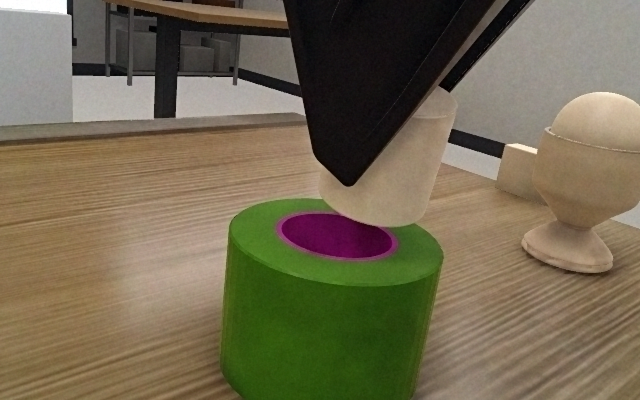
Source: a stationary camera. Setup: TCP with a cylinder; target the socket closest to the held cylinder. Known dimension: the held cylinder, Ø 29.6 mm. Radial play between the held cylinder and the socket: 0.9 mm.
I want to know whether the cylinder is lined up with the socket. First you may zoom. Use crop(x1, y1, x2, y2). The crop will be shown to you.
crop(260, 50, 600, 390)
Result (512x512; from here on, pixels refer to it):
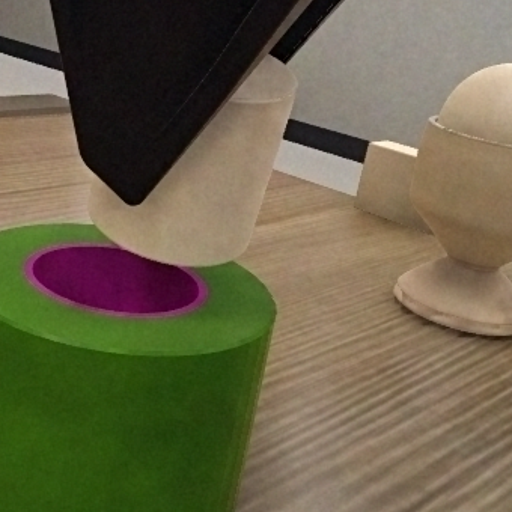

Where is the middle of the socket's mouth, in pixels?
(115, 277)

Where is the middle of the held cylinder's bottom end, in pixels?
(167, 220)

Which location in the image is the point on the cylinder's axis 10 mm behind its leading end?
(180, 171)

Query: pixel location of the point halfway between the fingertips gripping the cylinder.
(145, 151)

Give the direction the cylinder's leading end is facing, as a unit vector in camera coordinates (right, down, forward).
[-0.17, 0.84, 0.52]

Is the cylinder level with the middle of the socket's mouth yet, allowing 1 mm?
No

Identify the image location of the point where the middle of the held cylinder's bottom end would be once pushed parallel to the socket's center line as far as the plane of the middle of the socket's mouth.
(156, 288)

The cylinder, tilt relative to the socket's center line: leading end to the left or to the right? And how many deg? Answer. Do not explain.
Left, 4.2°

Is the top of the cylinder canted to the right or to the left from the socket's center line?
Right

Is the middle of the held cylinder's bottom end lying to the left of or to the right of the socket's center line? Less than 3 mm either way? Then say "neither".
Right

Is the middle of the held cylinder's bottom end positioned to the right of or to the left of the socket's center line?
Right

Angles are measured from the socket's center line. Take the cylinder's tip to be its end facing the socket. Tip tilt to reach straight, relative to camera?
12.3° toward the camera.

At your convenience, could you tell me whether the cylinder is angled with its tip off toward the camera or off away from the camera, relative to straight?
Away

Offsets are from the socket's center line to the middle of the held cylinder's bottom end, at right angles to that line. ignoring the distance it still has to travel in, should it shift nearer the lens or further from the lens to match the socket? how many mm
further from the lens, 2.4 mm

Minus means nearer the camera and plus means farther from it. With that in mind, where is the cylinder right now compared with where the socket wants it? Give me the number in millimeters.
-2.4 mm
